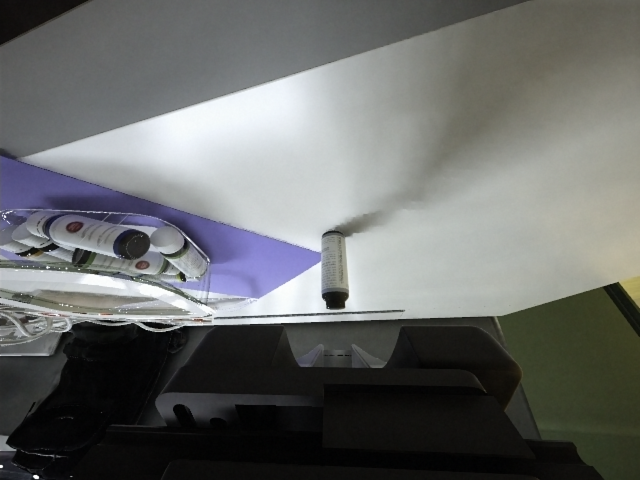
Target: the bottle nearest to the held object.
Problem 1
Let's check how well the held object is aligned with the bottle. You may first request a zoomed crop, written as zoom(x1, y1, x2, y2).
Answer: zoom(290, 280, 390, 380)
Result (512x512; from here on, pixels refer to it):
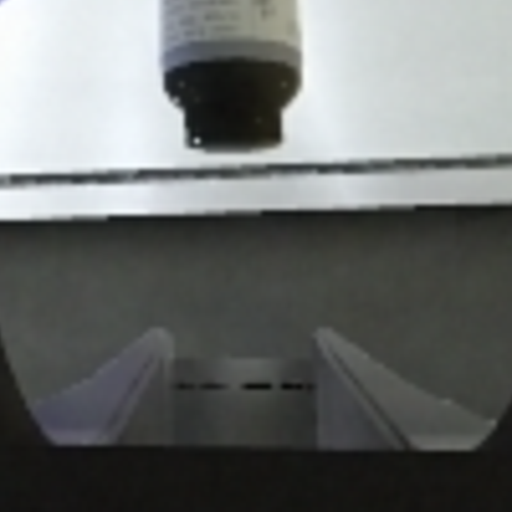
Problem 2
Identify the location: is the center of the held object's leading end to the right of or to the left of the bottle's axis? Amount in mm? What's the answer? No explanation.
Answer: 0.0 mm
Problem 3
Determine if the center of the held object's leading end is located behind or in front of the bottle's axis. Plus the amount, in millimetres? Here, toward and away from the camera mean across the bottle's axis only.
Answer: Unclear from this view: probably between 15.0 mm in front and 3.0 mm behind. A closer look or another angle would help.
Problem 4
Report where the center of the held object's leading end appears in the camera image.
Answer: (242, 359)
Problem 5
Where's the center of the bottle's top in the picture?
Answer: (234, 143)
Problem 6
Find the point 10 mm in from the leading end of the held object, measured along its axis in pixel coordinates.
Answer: (244, 441)
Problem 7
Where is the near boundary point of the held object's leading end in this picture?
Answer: (242, 357)
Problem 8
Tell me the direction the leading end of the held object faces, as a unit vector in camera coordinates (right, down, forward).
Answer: [0.01, -0.86, 0.51]
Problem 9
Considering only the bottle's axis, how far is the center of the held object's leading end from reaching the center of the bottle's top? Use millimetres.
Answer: 30.6 mm
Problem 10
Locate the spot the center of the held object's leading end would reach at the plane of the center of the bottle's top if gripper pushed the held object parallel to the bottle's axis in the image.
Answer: (234, 141)
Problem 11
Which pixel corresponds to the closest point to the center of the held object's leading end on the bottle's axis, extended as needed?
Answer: (242, 359)
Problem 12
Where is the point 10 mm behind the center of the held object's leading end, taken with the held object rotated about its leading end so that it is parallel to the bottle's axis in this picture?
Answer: (245, 441)
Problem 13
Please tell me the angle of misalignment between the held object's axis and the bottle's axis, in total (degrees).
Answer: 1
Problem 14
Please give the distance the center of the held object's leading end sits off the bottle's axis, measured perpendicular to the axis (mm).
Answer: 1.6
